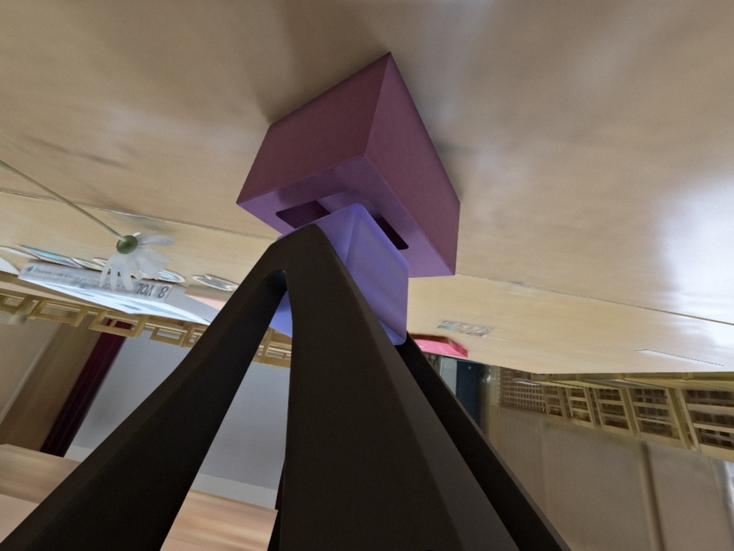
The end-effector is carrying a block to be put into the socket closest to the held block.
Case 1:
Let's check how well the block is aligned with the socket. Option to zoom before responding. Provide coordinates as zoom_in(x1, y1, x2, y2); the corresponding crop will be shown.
zoom_in(200, 100, 440, 340)
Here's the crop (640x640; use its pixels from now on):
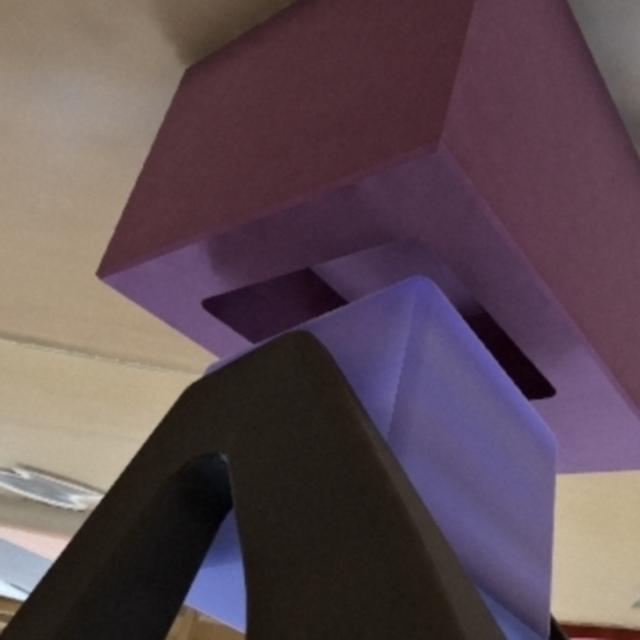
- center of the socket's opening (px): (382, 350)
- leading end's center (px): (387, 398)
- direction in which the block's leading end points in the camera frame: [0.12, -0.83, 0.54]
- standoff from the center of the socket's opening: 8.1 mm
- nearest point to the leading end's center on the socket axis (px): (368, 409)
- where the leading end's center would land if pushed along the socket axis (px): (401, 337)
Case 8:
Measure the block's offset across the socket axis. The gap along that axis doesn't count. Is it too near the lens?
Yes
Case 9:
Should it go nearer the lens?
No
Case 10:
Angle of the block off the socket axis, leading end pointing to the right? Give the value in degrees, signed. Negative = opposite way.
-1
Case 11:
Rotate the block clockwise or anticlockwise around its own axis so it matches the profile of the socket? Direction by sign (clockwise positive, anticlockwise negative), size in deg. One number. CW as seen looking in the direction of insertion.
1
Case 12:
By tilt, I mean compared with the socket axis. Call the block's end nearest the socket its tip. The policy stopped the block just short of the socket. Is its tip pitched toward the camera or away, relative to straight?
Its tip is pitched away from the camera.
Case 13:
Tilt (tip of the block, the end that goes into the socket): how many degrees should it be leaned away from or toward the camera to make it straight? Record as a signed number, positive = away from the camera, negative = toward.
-13°
